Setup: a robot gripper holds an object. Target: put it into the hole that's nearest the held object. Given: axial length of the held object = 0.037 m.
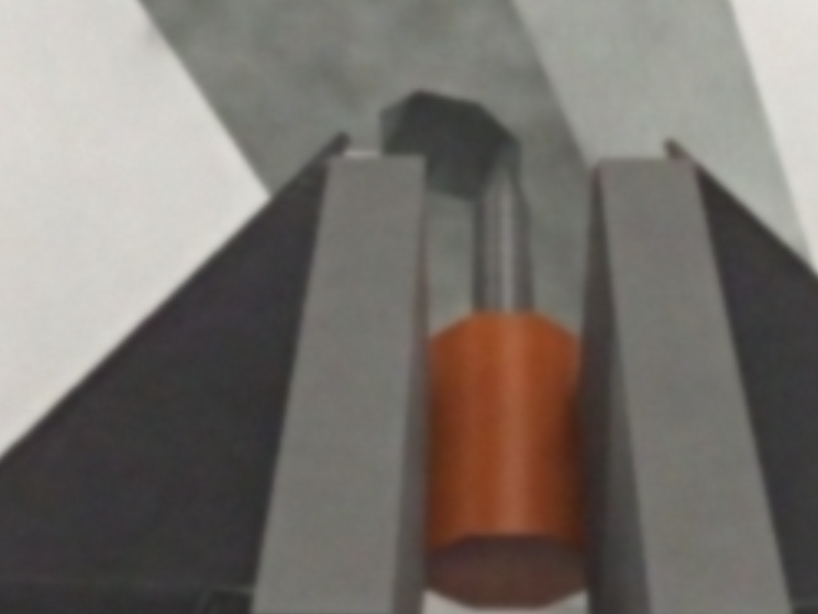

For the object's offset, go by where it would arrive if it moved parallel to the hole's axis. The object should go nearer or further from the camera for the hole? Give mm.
Further, 5 mm.

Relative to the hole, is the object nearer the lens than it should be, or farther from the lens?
Nearer

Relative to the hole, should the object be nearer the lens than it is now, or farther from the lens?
Farther

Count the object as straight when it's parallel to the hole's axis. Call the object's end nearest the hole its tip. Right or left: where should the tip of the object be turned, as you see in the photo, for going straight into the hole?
right

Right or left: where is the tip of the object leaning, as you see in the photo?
left

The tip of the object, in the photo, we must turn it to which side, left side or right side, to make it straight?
right

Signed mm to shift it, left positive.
5 mm
